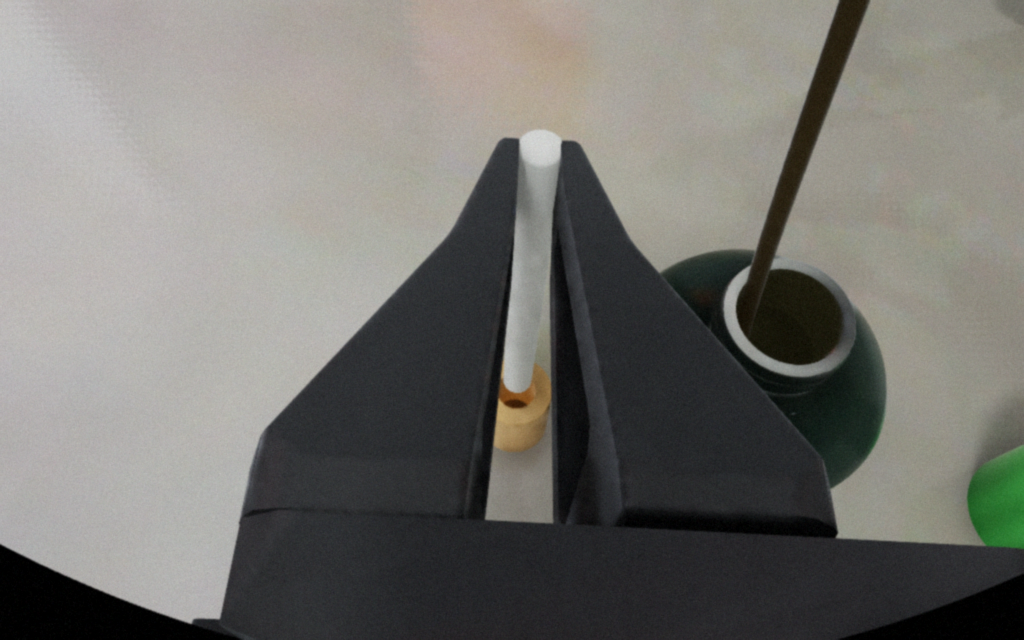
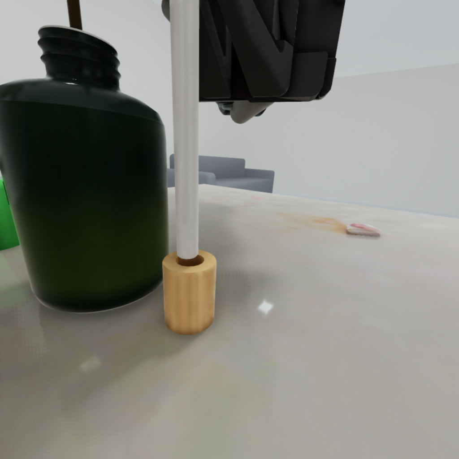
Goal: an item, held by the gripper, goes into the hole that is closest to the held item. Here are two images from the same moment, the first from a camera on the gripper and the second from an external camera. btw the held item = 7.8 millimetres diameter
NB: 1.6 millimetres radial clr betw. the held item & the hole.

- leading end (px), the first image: x=517, y=380
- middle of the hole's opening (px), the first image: x=516, y=390
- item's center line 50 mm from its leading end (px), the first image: x=525, y=299
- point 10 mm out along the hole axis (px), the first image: x=517, y=377
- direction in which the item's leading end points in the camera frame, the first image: [-0.03, 0.44, 0.90]
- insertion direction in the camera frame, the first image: [-0.02, 0.44, 0.90]
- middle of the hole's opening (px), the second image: x=190, y=259
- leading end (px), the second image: x=187, y=255
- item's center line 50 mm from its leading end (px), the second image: x=185, y=107
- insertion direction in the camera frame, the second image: [-0.06, 0.95, 0.31]
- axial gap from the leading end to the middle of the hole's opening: 2.7 mm
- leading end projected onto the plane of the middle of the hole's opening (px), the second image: x=187, y=261
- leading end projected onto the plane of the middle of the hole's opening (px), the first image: x=516, y=384
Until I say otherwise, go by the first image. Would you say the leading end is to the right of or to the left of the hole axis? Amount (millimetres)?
right, 0.1 mm
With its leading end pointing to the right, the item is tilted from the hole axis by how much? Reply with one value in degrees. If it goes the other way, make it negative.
-1
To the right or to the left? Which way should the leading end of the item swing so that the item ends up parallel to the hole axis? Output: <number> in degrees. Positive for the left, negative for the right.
-1
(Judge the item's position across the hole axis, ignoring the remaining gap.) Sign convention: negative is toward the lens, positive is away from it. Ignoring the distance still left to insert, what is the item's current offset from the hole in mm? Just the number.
1.8
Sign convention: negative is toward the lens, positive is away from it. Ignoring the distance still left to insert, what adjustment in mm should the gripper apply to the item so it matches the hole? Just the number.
-1.8
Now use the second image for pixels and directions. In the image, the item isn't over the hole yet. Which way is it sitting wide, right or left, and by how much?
Left, 0.9 mm
